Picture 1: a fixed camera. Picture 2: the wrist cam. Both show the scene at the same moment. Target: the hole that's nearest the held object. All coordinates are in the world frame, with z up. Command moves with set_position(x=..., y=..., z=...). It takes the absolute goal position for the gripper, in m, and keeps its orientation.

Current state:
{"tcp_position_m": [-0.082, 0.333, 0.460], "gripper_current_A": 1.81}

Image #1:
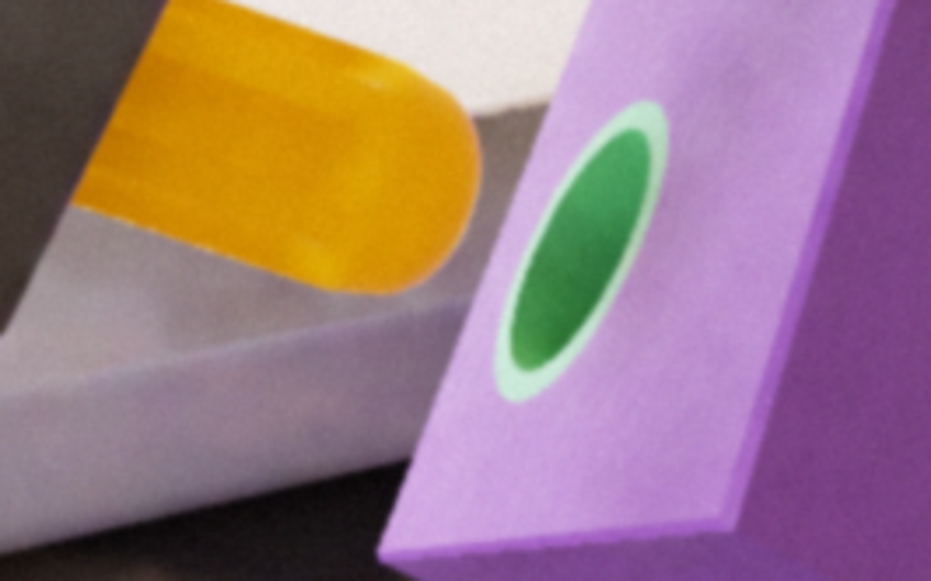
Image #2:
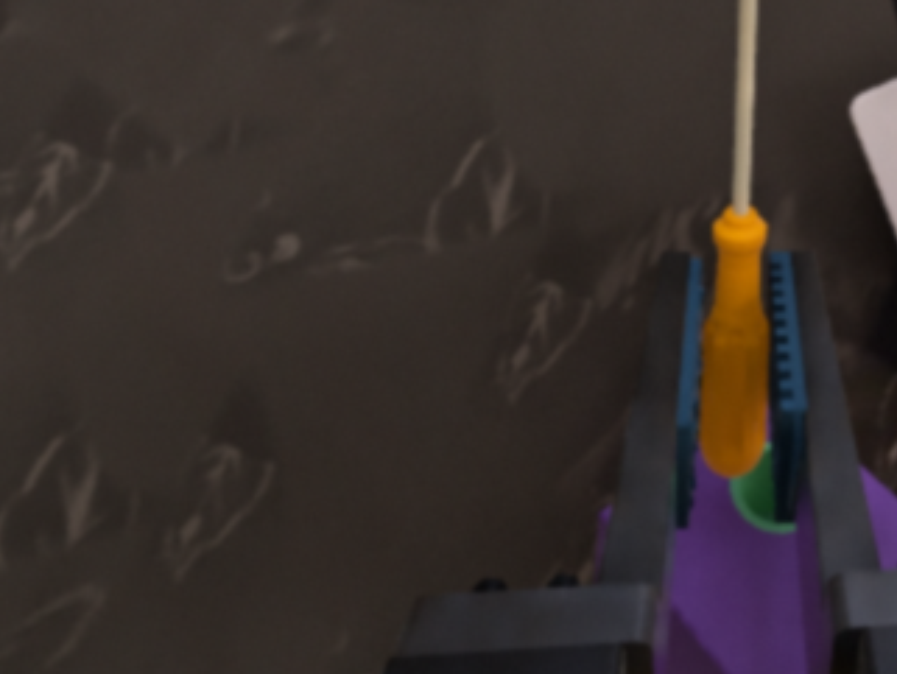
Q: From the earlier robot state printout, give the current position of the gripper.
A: [-0.082, 0.333, 0.460]
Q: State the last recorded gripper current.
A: 1.81 A
